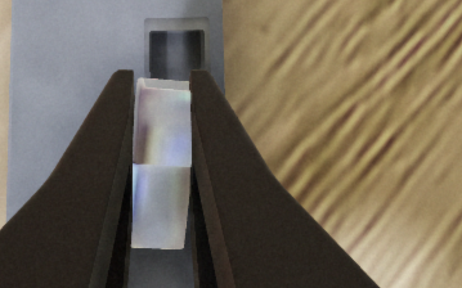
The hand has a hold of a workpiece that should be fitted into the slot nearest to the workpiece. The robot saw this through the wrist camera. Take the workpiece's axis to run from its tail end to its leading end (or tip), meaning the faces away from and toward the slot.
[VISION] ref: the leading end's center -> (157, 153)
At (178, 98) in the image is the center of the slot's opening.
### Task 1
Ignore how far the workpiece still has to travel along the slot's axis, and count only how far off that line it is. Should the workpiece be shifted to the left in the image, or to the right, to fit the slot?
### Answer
It should be shifted to the right.

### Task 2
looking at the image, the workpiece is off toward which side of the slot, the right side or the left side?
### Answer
the left side

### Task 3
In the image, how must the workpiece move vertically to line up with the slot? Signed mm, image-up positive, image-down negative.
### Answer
+7.7 mm

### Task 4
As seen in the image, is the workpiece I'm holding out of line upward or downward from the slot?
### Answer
downward

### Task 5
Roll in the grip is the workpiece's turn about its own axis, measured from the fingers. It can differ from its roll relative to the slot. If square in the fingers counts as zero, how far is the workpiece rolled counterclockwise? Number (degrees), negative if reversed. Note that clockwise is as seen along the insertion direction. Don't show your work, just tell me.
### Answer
-6

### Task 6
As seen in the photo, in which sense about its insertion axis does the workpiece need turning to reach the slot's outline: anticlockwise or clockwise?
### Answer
anticlockwise

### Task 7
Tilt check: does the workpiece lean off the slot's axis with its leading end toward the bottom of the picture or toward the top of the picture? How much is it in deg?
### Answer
10 deg up

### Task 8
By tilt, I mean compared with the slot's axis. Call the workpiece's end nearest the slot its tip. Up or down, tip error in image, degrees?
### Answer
Up 10°
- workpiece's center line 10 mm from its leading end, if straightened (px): (162, 165)
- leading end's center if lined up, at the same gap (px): (187, 107)
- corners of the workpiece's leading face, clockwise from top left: (137, 77), (194, 81), (178, 230), (120, 227)
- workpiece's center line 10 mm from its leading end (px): (164, 176)
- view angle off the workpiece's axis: 21 deg

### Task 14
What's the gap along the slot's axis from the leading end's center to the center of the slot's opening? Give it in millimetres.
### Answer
Hard to tell from nearly end-on: about 7 to 21 mm. A side view would help.
